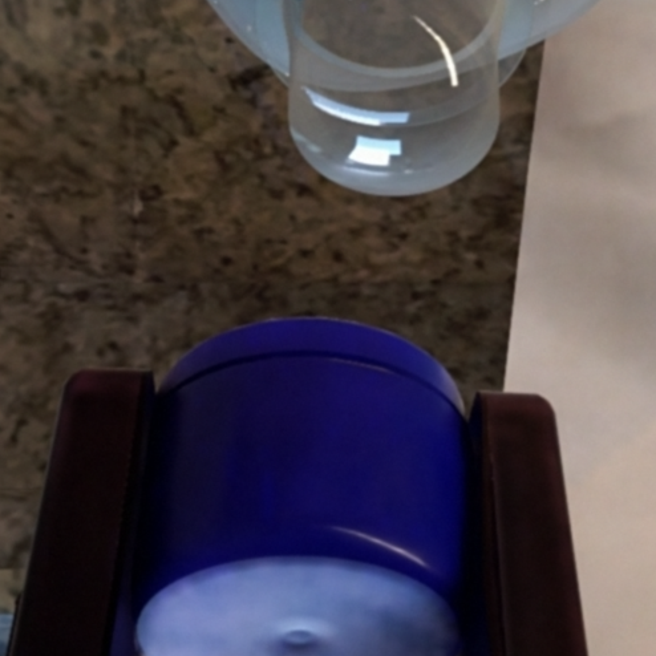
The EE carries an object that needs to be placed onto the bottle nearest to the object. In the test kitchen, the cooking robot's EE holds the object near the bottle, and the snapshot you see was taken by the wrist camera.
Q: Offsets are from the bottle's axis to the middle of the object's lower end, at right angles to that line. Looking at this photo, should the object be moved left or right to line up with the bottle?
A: It should be moved right.
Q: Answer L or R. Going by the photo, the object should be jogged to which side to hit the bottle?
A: R
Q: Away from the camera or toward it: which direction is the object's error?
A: Away from the camera.
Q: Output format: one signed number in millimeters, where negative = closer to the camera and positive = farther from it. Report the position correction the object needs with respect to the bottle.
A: -9.7
